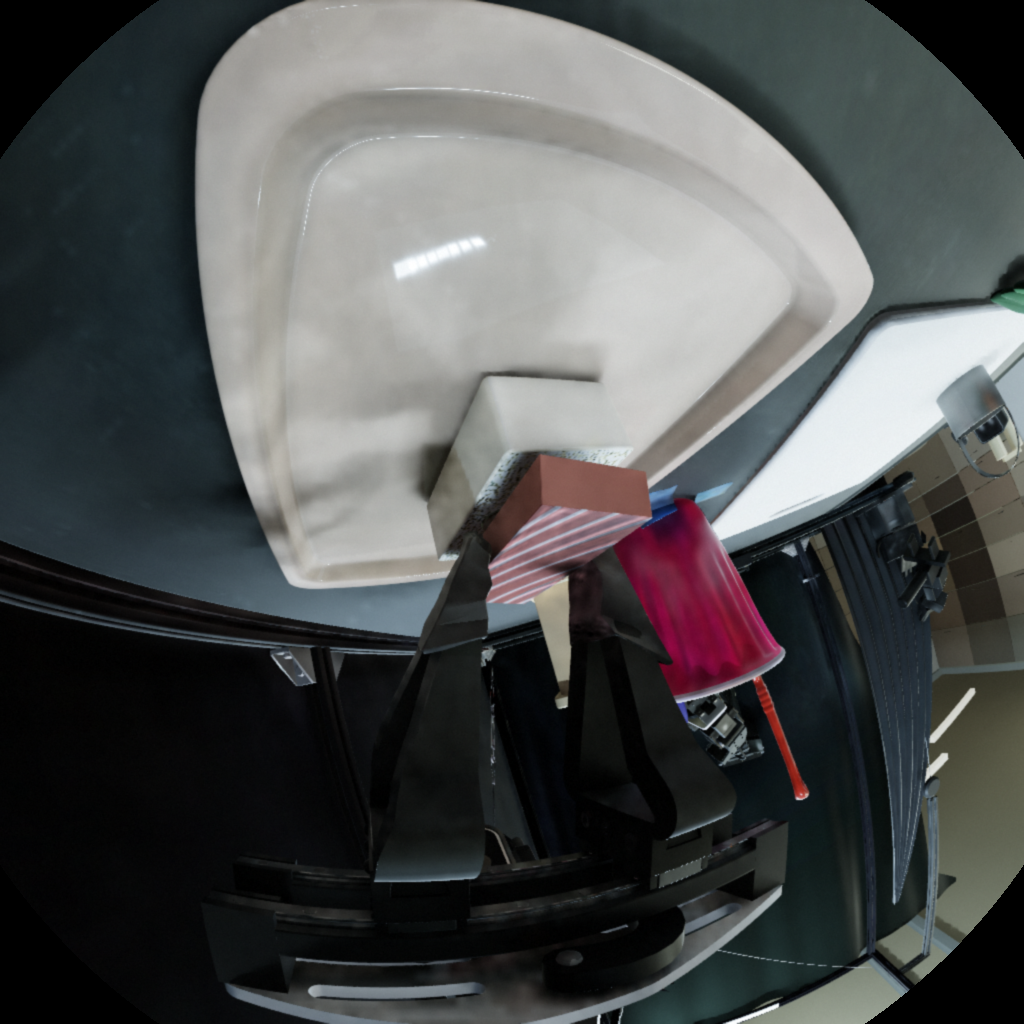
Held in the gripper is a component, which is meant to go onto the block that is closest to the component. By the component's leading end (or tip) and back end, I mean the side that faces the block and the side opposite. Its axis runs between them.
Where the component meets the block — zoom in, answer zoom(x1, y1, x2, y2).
zoom(310, 280, 720, 690)
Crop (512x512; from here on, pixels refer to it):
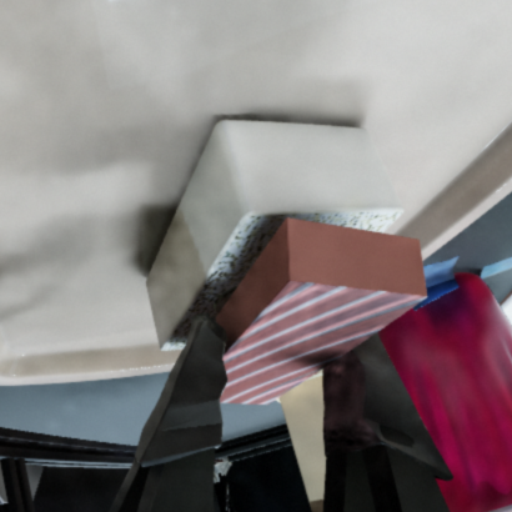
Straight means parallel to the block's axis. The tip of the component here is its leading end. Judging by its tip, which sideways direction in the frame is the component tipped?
Right
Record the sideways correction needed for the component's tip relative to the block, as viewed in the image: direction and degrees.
Left, 12.8°
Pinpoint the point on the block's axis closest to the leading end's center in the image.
[272, 327]
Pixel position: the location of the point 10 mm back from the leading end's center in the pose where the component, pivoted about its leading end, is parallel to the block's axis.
[286, 360]
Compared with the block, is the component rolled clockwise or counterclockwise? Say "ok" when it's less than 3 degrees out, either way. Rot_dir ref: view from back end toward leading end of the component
Counterclockwise
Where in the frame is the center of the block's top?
[263, 296]
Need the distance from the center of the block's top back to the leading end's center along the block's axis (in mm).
7.9 mm
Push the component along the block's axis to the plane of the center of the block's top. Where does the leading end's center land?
[263, 284]
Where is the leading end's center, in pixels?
[273, 317]
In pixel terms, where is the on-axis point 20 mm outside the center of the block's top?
[287, 376]
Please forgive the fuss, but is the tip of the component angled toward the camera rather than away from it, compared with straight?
No
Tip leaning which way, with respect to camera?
Away from the camera.
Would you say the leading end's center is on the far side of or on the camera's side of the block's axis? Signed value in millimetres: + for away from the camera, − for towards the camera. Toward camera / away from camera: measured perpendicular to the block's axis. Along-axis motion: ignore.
-7.7
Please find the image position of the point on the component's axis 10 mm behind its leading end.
[275, 361]
